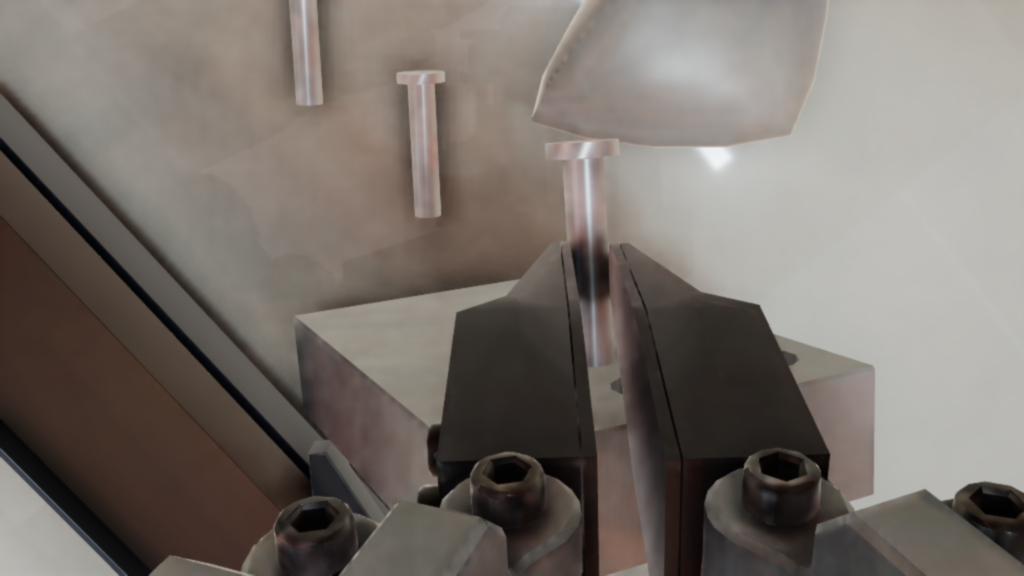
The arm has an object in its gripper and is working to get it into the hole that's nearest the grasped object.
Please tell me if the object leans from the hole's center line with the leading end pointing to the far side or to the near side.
Near side

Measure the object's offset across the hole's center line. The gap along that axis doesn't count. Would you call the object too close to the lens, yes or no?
Yes

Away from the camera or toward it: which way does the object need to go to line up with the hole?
away

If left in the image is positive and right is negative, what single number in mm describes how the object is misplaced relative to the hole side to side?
+7 mm
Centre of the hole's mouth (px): (645,384)
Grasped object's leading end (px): (594,362)
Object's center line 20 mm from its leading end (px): (586,216)
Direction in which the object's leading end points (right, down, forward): [0.07, 0.98, 0.17]
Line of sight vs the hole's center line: 71.8°
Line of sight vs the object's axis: 75.9°

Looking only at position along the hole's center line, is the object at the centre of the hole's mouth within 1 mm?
No
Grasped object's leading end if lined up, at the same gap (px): (644,355)
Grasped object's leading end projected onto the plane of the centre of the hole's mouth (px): (596,391)
